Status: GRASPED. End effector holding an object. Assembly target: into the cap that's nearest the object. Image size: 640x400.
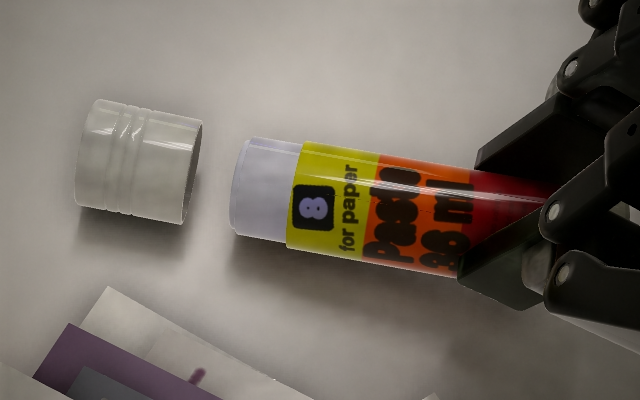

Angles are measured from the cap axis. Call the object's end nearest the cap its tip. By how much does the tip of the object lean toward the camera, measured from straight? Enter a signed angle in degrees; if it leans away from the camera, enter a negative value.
-7°
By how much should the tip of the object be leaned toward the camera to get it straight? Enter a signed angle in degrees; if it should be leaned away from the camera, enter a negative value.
7°
